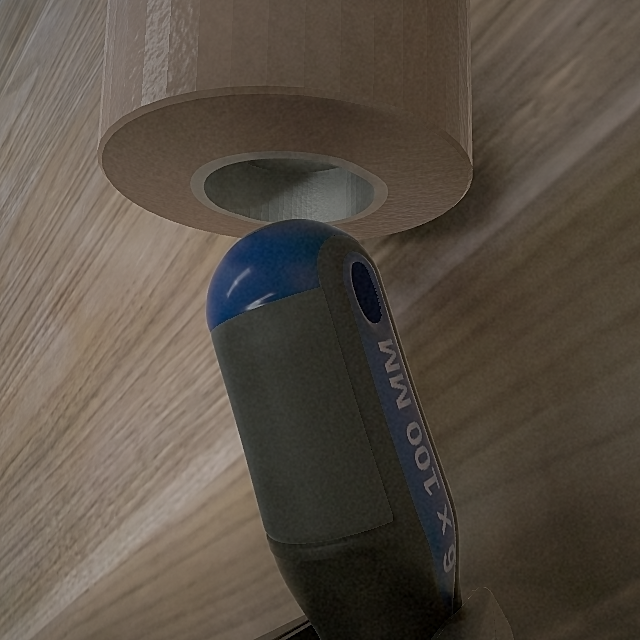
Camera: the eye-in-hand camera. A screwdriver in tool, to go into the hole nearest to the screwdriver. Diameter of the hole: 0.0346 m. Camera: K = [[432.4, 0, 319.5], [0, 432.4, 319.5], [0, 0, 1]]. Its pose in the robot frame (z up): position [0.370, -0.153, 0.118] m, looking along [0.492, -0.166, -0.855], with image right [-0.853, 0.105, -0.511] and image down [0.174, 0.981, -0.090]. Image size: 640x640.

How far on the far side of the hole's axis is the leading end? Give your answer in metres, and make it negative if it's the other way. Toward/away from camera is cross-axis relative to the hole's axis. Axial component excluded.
-0.004
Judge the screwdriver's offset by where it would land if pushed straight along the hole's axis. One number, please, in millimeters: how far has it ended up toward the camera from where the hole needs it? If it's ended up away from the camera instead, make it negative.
+4 mm
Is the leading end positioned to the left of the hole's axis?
Yes
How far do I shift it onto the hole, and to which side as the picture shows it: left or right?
3 mm to the right
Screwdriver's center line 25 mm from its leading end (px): [311, 354]
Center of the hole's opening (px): [290, 197]
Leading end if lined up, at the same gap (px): [289, 238]
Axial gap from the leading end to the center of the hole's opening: 0.009 m
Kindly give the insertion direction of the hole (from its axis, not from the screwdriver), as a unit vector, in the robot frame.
[-0.14, -0.99, 0.00]
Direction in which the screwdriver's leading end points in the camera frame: [-0.29, -0.95, 0.11]
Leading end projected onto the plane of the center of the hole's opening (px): [275, 189]
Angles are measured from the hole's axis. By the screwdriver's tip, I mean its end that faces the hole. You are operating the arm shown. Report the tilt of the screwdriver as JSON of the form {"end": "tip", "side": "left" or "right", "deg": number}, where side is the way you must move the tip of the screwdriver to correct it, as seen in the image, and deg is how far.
{"end": "tip", "side": "right", "deg": 18}
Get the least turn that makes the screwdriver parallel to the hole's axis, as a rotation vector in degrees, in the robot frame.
[8, -1, -16]
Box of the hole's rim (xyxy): [204, 158, 374, 223]
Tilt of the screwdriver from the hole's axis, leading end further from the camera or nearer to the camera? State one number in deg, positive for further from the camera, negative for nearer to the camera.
3
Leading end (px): [273, 232]
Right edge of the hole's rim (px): [373, 201]
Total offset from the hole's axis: 0.005 m
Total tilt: 18 deg
